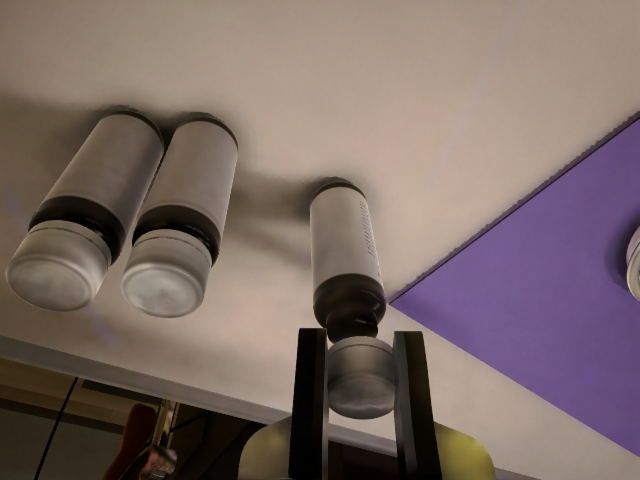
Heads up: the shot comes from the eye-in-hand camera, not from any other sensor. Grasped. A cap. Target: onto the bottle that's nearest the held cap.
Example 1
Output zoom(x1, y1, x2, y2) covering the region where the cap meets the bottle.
zoom(280, 290, 420, 430)
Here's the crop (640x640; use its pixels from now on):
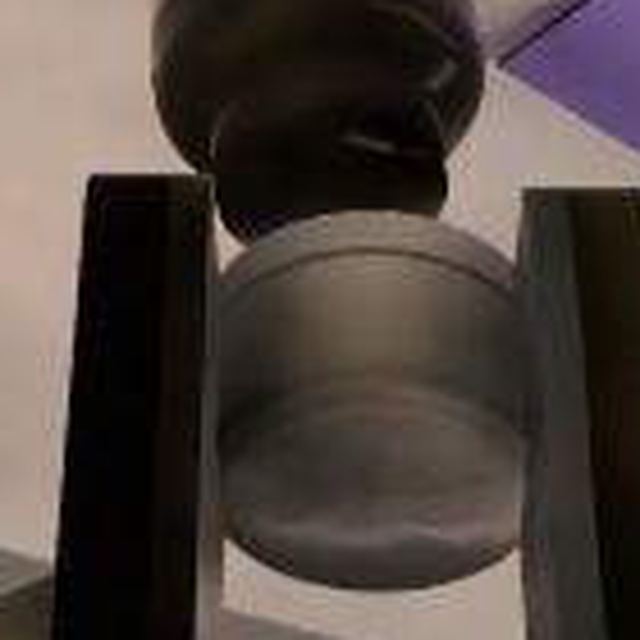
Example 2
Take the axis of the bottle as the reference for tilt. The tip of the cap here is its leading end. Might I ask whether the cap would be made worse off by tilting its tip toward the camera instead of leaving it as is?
No
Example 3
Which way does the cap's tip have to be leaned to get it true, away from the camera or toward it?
Toward
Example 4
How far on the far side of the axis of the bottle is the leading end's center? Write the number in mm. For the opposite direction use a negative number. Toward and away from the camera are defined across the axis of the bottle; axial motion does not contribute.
0.7
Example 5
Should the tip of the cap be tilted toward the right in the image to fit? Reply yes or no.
no
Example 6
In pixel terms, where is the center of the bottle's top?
[332, 194]
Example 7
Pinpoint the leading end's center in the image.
[370, 319]
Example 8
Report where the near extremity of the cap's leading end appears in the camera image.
[359, 206]
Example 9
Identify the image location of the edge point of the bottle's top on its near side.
[322, 119]
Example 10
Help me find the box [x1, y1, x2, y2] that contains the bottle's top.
[214, 118, 449, 265]
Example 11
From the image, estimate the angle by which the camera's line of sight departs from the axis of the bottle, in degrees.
52°
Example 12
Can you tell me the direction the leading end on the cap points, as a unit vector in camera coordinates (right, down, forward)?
[0.05, -0.59, 0.81]
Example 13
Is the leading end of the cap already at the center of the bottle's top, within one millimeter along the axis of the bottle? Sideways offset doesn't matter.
No
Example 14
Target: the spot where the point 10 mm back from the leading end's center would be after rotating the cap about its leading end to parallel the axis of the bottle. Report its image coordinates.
[387, 457]
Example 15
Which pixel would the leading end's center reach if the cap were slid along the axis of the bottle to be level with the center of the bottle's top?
[355, 198]
